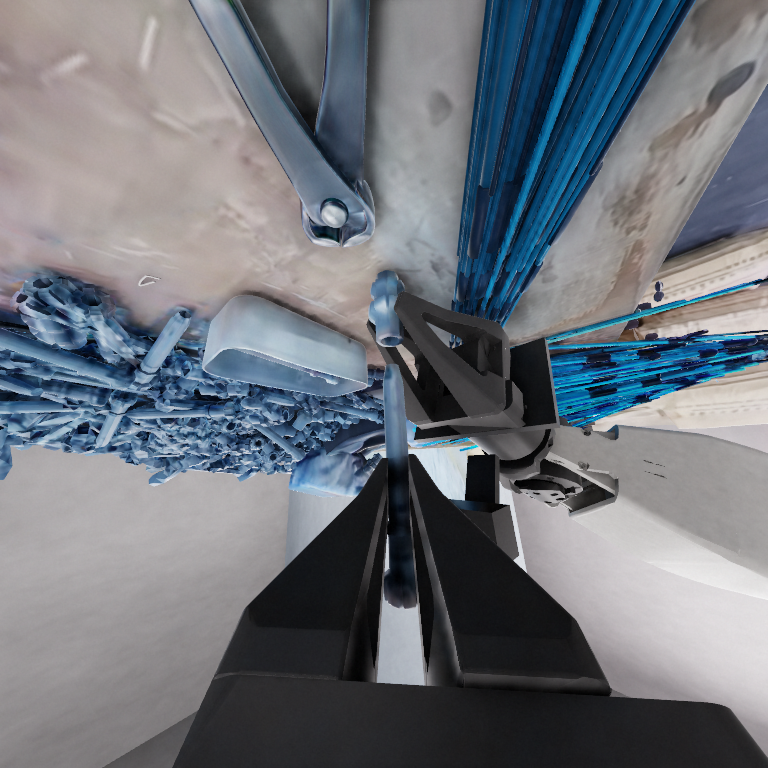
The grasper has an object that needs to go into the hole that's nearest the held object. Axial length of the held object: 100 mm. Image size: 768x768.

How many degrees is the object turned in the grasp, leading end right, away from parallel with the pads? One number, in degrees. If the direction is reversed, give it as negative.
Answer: -3
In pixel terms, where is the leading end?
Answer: (391, 366)
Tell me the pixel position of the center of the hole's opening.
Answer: (390, 341)
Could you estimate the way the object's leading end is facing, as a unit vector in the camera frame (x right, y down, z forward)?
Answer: [-0.05, -0.96, 0.29]
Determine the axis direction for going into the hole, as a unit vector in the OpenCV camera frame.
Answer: [-0.05, -0.95, 0.30]
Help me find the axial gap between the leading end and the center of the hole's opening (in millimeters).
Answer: 15.7 mm
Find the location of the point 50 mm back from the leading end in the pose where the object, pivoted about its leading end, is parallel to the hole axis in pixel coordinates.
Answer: (398, 467)
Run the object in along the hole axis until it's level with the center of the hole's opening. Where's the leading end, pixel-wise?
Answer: (390, 339)
